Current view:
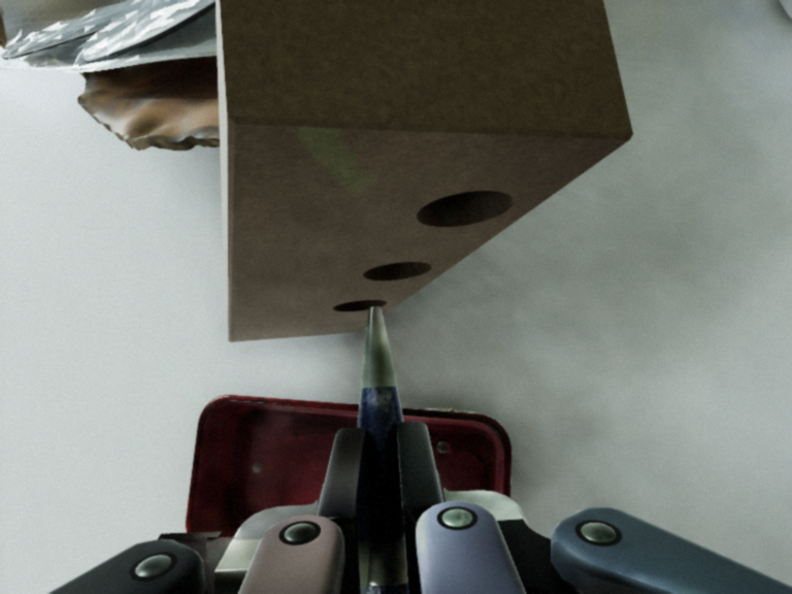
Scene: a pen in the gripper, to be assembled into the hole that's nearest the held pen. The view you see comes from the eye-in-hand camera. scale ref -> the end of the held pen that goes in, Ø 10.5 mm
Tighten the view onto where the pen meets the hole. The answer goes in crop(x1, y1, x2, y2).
crop(260, 180, 520, 440)
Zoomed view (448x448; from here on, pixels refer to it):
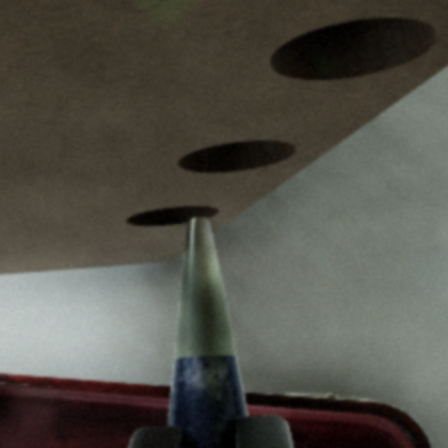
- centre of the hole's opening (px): [237, 157]
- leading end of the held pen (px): [198, 218]
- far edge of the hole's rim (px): [237, 171]
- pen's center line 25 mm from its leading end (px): [207, 404]
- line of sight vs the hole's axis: 76°
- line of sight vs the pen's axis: 78°
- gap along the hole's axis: 6.8 mm
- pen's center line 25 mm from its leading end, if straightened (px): [219, 403]
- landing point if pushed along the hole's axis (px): [192, 170]
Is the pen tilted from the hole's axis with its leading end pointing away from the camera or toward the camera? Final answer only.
away
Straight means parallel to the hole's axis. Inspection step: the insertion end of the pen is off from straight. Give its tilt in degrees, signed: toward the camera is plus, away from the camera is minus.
-2°
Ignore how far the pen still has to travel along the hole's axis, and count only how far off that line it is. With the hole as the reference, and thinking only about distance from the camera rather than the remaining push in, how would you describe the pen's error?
Further from the camera than the target
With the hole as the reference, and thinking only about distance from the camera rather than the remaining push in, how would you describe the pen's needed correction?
Closer to the camera
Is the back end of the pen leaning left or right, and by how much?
Left, 4°
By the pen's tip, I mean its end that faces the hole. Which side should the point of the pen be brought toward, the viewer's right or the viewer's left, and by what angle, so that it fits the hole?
The viewer's left, 4°
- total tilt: 4°
